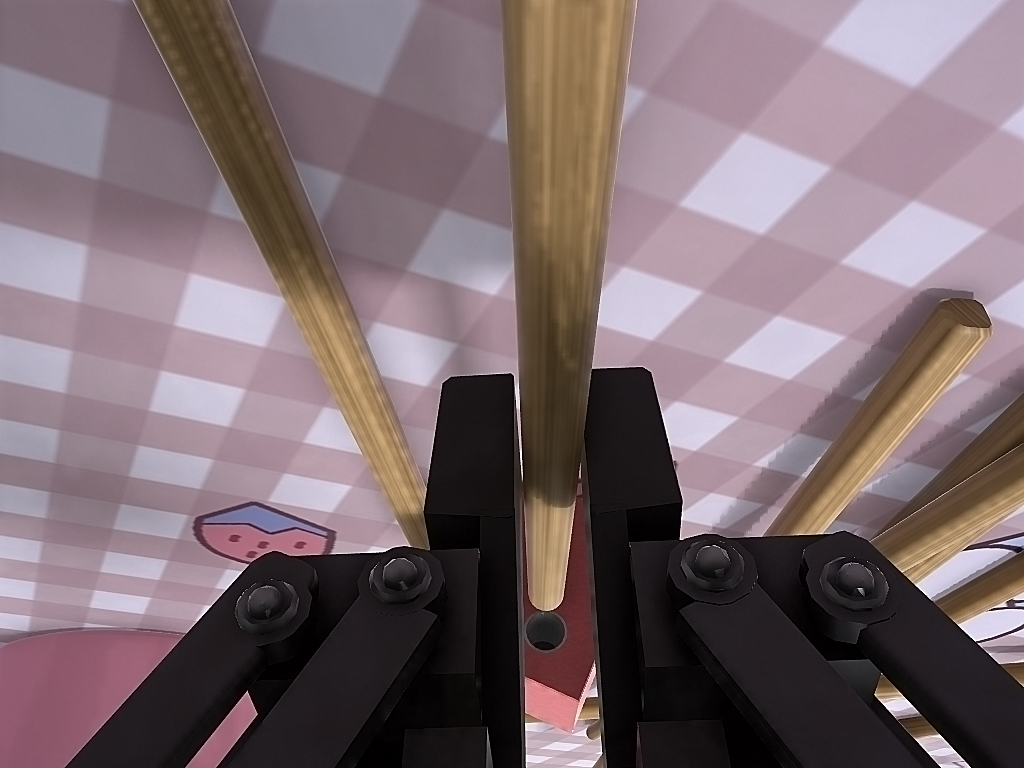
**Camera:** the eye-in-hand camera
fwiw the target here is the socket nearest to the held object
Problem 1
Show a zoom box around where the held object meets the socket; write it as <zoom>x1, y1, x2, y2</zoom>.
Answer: <zoom>410, 520, 630, 740</zoom>
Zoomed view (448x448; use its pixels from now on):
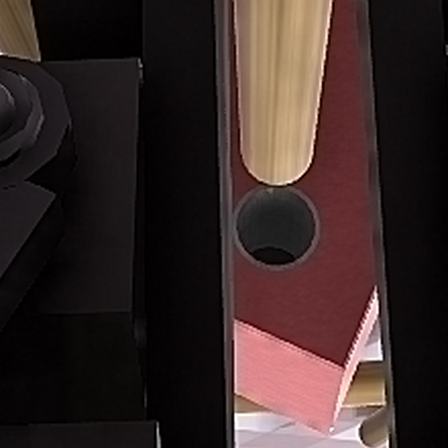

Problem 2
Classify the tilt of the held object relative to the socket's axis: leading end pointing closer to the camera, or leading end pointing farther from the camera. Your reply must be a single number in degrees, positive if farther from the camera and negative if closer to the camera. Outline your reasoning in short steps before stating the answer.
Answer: If it were straight, the held object would be seen about 20° from end-on
It's seen about 15° from end-on
Its tail end leans 20 - 15 = 5° closer to the camera, so its leading end points farther from the camera
Final answer: 5

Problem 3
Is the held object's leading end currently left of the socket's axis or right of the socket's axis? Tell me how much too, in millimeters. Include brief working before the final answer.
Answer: Leading end at (276, 154), socket at (275, 226)
Gap along the axis ≈ 17.2 mm
Pushed straight in, it lands at (270, 230)
Its miss has a component of 5.1 px left
Scale that way ≈ 12.41 px/mm
Offset = 5.1 / 12.41 = 0.4 mm
Final answer: 0.4 mm left

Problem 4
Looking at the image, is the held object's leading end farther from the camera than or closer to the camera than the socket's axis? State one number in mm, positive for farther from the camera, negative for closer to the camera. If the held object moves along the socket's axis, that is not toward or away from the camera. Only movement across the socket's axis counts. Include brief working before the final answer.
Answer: Leading end at (276, 154), socket at (275, 226)
Gap along the axis ≈ 17.2 mm
Pushed straight in, it lands at (270, 230)
Its miss has a component of 4.4 px closer to the camera
Scale that way ≈ 12.17 px/mm
Offset = 4.4 / 12.17 = 0.4 mm
Final answer: -0.4

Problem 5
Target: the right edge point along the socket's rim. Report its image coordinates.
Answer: (315, 230)

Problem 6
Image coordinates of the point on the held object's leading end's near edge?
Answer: (273, 190)

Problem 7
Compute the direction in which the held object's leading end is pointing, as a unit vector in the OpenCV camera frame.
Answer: [0.02, 0.47, 0.88]

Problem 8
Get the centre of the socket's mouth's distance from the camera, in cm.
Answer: 15.9 cm
